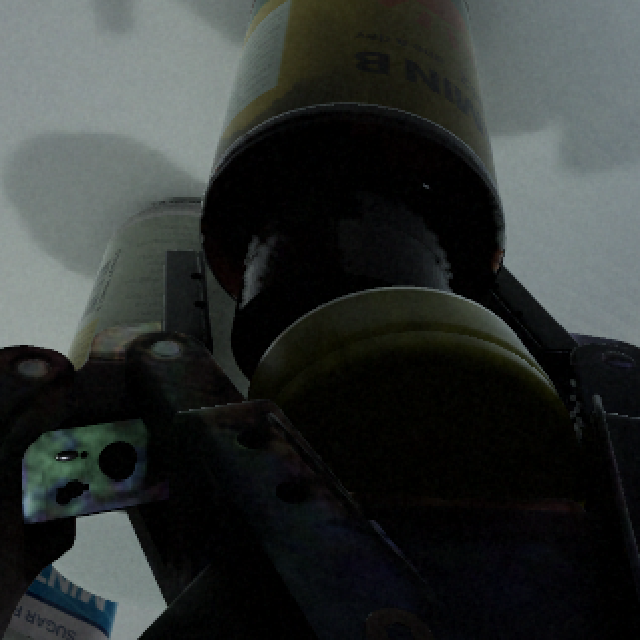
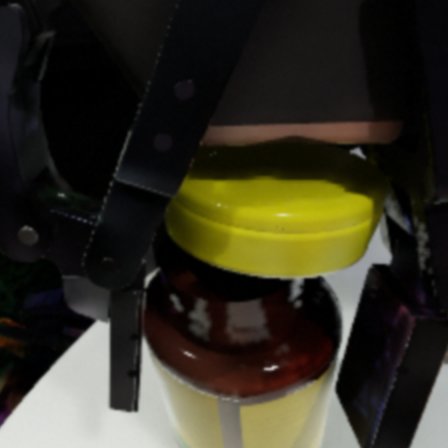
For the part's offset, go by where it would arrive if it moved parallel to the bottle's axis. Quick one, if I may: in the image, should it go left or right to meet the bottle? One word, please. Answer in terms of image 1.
left

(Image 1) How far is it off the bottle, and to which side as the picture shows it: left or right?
6.7 mm to the right

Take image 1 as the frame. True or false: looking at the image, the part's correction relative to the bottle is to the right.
False

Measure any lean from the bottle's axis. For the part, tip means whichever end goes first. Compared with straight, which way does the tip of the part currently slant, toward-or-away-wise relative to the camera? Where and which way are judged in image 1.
Away from the camera

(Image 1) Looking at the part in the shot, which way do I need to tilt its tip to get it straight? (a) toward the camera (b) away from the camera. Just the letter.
a

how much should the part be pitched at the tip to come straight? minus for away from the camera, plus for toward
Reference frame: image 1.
+12°

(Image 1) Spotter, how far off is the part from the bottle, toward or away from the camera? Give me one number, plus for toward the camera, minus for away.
-1.6 mm

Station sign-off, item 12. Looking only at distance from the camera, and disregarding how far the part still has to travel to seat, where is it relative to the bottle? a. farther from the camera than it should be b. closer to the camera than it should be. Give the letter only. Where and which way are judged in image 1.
a

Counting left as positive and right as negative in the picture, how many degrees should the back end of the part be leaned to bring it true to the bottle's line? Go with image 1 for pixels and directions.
12°

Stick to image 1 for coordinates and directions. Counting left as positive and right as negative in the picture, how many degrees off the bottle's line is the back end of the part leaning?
-12°
